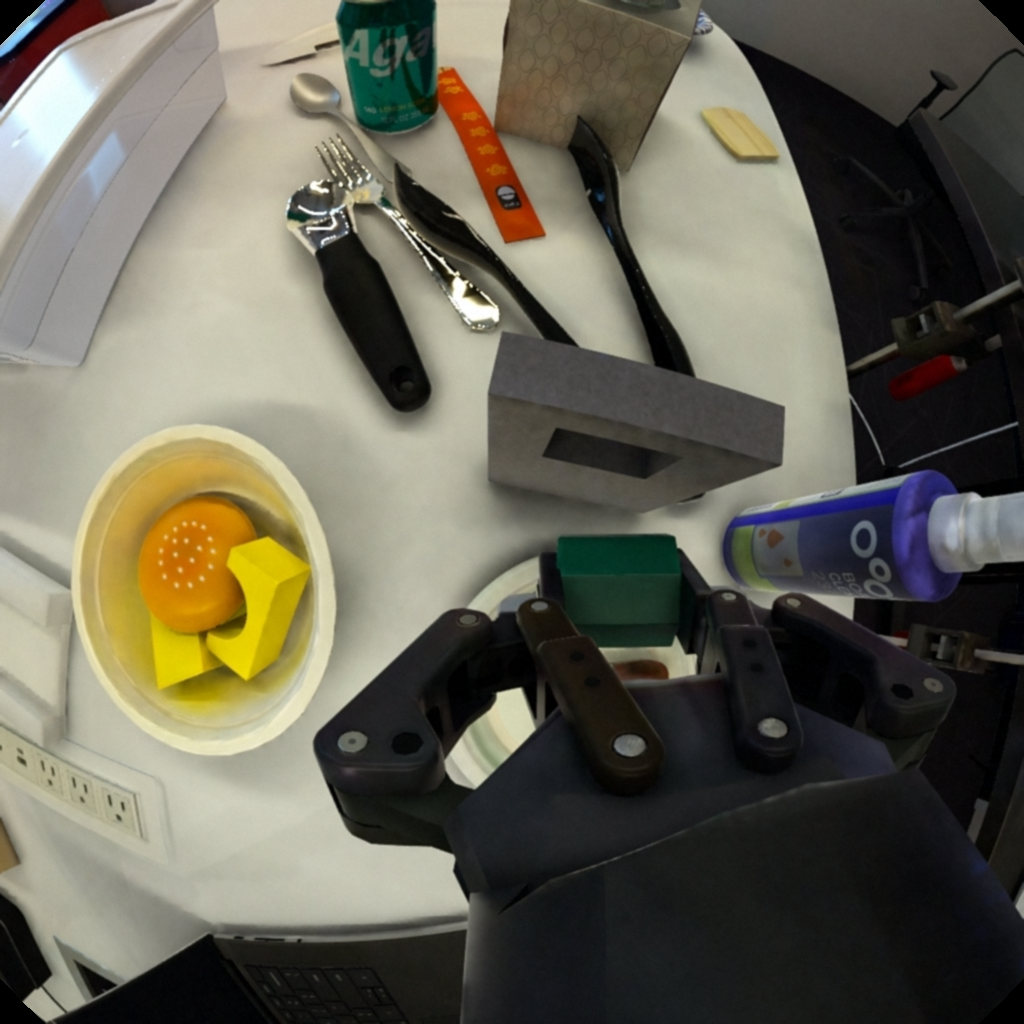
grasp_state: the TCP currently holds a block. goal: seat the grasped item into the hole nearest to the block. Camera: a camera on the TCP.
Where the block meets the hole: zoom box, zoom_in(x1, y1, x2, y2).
zoom_in(460, 440, 780, 760)
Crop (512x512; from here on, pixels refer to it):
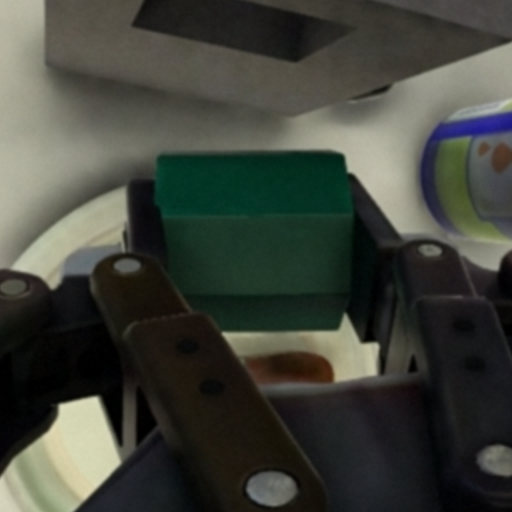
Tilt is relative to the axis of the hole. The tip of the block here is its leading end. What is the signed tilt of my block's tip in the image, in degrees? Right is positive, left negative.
-10°
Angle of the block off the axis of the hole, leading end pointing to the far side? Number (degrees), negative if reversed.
-9
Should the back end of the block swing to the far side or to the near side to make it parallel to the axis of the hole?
near side
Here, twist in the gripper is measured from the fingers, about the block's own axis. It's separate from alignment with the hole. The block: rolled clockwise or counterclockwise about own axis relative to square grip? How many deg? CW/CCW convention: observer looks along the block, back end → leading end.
counterclockwise, 7°
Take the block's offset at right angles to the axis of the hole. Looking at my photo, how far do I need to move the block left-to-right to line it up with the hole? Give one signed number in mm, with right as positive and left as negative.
-7.5 mm
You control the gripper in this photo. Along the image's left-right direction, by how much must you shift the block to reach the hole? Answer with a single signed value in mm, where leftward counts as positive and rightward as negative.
+7.5 mm
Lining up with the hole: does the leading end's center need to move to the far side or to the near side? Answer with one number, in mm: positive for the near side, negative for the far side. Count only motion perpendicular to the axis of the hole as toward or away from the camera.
10.0
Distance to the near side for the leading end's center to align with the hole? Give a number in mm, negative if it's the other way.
10.0
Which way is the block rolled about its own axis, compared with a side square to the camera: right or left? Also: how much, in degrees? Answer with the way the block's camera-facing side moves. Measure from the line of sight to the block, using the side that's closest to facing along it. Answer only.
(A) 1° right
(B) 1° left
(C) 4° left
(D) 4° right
D
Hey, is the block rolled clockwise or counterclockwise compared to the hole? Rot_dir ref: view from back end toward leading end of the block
counterclockwise
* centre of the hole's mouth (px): x=234, y=26
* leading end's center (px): x=249, y=152
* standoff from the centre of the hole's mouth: 24.6 mm
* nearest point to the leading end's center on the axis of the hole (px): x=215, y=141
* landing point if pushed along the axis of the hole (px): x=266, y=43
